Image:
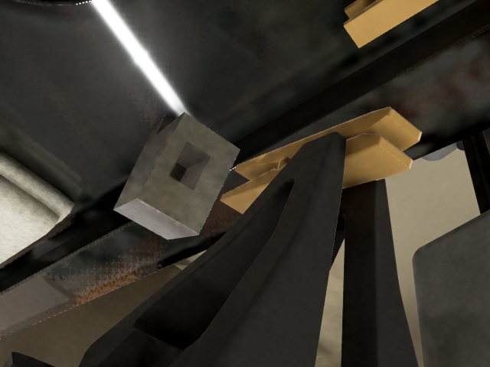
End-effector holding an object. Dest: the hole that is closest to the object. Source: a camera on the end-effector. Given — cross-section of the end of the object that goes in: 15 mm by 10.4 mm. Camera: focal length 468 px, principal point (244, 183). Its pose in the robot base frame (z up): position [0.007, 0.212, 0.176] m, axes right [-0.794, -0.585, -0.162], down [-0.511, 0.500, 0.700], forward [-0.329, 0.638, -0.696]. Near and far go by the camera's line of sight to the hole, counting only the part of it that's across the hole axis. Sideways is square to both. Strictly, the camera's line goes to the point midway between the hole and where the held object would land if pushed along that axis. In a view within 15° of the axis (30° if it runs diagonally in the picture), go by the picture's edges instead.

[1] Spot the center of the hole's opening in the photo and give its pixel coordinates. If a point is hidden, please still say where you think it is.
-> (190, 165)

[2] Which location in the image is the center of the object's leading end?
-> (239, 189)

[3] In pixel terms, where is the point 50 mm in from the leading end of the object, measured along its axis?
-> (322, 163)

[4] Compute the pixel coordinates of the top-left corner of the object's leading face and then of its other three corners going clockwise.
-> (236, 165), (259, 179), (243, 214), (219, 200)

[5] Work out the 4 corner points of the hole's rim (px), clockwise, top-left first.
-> (187, 141), (210, 156), (193, 190), (168, 175)

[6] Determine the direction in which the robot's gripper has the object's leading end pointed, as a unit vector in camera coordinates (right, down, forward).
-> [-0.45, 0.15, 0.88]

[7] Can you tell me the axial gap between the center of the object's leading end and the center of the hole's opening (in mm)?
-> 16.3 mm

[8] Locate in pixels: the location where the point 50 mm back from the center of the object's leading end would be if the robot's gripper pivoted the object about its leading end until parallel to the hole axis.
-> (323, 163)

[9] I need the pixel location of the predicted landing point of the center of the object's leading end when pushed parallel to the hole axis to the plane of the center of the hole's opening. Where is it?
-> (221, 195)

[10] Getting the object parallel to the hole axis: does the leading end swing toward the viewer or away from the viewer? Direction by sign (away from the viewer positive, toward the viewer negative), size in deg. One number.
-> 0

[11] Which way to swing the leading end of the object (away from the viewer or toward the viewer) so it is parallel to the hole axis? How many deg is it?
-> 0°

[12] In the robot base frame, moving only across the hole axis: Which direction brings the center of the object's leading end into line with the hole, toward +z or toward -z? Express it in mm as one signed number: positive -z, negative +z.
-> +3.3

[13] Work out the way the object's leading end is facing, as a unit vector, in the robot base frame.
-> [-0.01, 0.90, -0.43]

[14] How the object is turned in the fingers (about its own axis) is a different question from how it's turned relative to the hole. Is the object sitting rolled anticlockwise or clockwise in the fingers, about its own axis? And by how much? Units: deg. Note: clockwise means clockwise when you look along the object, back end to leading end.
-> 0°

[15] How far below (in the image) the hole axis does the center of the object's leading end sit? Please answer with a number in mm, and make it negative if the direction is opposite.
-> +15.3

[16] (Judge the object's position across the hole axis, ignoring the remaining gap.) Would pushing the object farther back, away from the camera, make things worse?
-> Yes

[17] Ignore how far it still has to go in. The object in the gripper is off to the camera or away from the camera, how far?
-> Away from the camera, 7.5 mm.

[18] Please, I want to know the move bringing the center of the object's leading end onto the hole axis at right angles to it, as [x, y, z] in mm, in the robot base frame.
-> [16.7, -1.6, -3.3]
